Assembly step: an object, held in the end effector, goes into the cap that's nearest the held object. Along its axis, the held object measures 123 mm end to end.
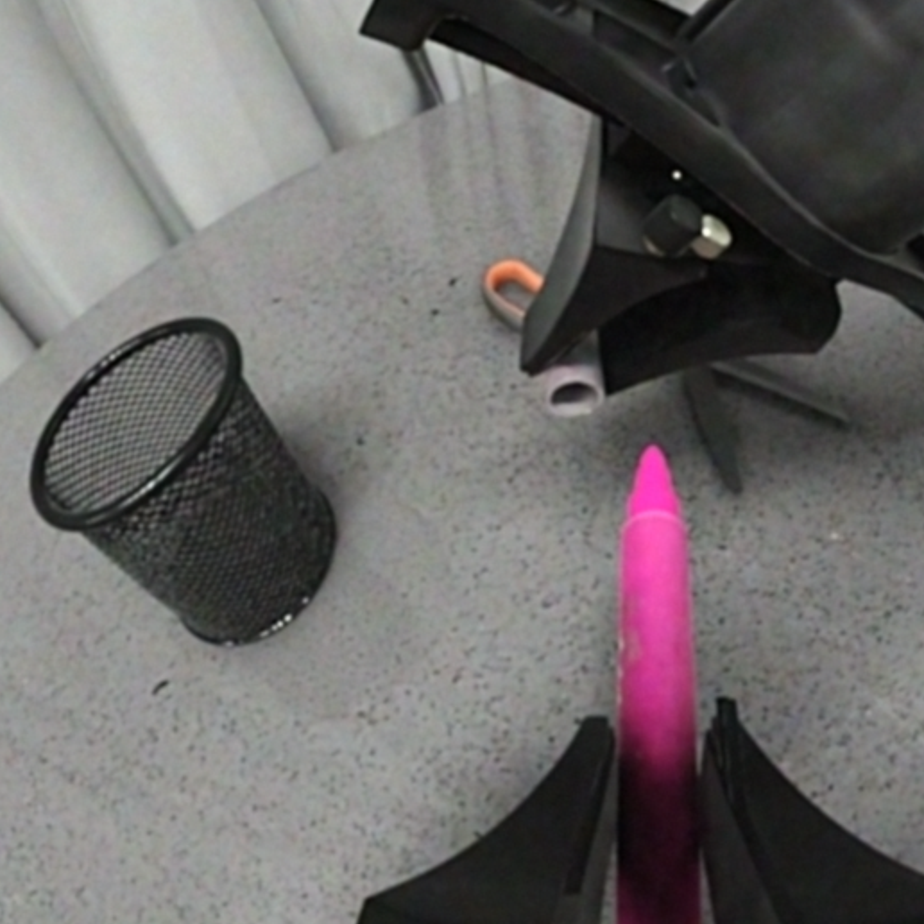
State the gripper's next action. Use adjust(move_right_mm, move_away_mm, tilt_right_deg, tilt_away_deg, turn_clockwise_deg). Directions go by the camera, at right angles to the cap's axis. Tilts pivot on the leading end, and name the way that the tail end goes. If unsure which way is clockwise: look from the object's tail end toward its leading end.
adjust(-17.8, -5.5, 7, 6, 0)

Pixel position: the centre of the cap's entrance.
(574, 398)

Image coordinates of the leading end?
(652, 448)

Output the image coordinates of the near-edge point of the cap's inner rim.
(571, 382)

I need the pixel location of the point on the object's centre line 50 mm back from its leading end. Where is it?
(655, 629)

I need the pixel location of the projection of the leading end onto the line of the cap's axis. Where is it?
(578, 444)

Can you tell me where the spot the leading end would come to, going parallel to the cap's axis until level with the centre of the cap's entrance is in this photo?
(644, 402)
